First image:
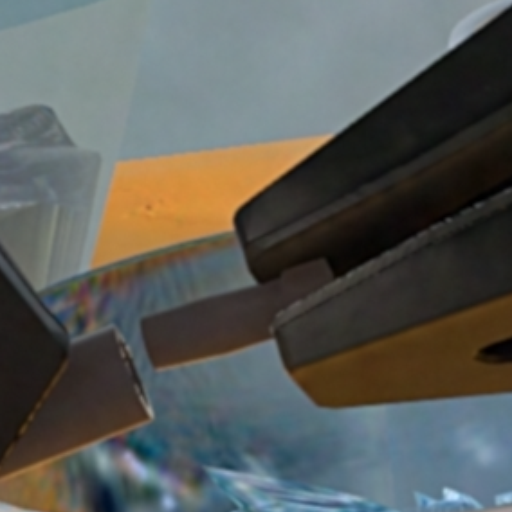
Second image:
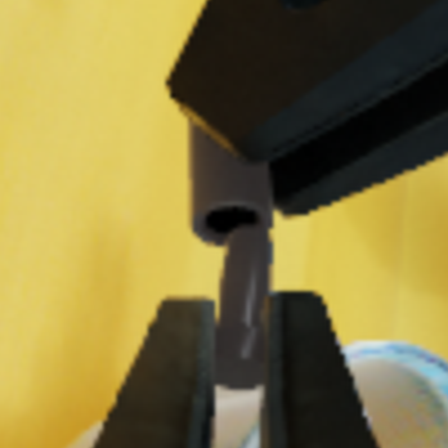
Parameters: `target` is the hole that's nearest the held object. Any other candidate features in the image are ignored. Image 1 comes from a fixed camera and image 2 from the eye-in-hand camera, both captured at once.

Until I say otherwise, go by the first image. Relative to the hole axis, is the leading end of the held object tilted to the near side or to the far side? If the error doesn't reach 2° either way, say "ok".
Far side
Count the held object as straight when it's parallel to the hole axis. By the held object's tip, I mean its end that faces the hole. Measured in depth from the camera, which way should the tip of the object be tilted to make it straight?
Toward the camera
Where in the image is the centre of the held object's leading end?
[148, 344]
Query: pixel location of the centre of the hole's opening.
[132, 372]
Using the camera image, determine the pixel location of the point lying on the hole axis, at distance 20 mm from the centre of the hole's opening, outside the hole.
[360, 285]
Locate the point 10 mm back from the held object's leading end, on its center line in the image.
[264, 311]
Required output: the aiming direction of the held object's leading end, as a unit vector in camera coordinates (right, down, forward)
[-0.96, 0.27, 0.04]
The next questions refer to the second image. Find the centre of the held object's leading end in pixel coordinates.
[250, 239]
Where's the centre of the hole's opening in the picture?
[232, 224]
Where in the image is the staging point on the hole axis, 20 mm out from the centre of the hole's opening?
[236, 396]
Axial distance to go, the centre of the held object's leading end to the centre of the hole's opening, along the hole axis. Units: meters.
0.002 m
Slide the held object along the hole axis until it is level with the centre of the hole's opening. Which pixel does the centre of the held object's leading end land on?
[249, 224]
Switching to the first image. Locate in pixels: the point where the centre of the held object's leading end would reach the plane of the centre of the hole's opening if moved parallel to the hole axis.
[126, 352]
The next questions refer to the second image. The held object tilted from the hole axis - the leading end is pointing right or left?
Right
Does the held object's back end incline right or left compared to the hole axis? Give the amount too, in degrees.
Left, 6°
